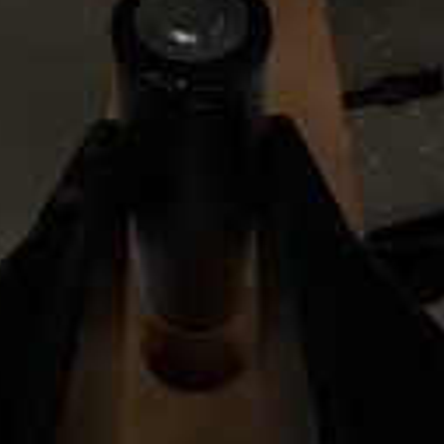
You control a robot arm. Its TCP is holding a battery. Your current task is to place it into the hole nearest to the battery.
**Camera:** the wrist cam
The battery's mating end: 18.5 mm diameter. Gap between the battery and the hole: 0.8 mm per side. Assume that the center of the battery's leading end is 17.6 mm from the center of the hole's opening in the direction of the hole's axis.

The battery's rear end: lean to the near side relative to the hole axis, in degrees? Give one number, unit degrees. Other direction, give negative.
5
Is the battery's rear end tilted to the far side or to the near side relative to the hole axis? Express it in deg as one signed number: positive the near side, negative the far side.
5
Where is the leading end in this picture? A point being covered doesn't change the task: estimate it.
x=194, y=287
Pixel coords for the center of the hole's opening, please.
x=195, y=343
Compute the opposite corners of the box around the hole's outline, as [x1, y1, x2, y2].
[141, 296, 250, 392]
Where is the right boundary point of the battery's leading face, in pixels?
x=249, y=286
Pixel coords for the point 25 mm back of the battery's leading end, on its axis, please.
x=193, y=213
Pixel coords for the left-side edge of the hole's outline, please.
x=140, y=343
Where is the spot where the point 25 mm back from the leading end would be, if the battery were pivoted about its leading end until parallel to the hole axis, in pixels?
x=193, y=201
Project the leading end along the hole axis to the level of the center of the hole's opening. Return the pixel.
x=195, y=335
